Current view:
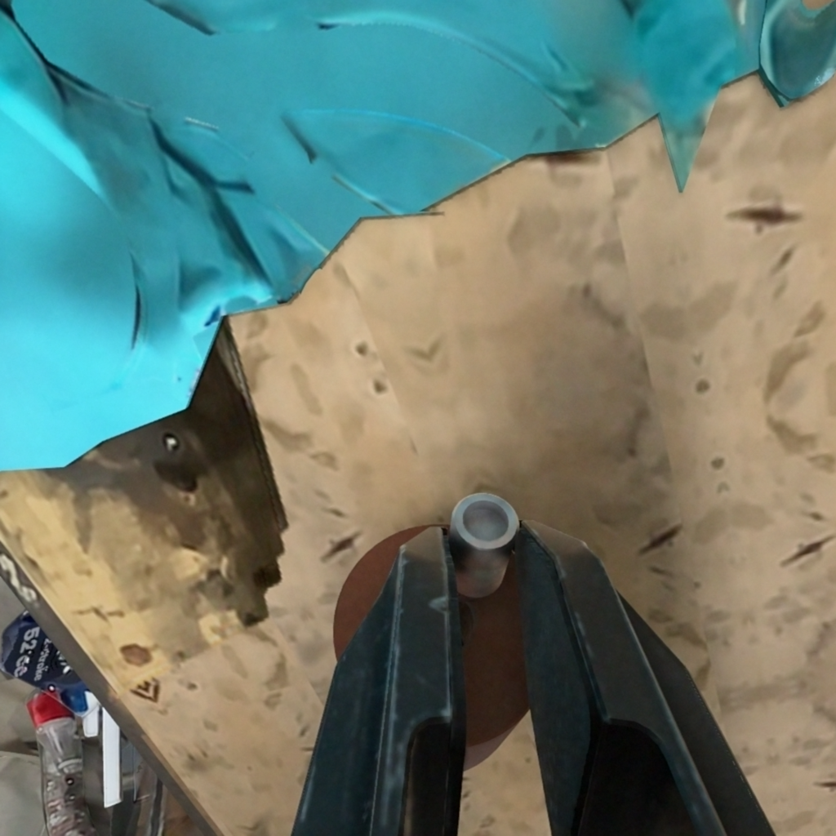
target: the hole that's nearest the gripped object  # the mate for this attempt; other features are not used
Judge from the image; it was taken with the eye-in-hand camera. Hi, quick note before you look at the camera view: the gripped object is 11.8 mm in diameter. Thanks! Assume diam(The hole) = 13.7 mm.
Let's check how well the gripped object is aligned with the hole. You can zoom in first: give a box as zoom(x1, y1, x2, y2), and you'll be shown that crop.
zoom(330, 460, 550, 680)
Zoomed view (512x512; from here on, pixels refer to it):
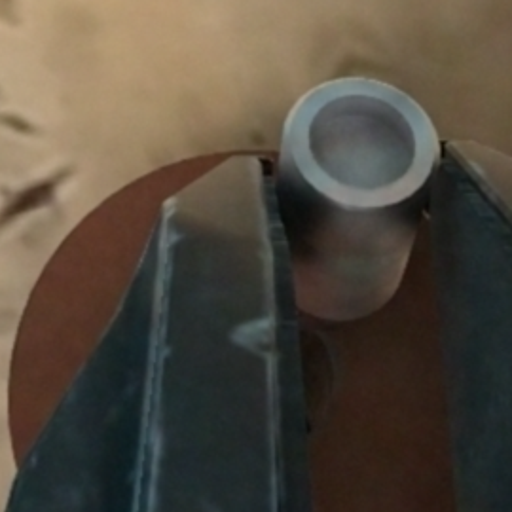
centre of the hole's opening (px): (264,374)
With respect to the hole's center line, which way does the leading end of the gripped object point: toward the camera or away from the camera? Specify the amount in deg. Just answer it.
toward, 1°
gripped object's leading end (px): (317,327)
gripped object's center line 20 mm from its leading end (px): (339,232)
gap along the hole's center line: 5.3 mm
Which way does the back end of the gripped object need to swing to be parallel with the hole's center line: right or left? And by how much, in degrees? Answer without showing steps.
0°
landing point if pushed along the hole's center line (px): (311,347)
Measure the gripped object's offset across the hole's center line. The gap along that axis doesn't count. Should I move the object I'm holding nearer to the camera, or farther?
I should move it nearer.
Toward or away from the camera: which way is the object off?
Away from the camera
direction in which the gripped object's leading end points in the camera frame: [-0.03, 0.66, 0.75]
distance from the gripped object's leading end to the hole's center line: 5.5 mm
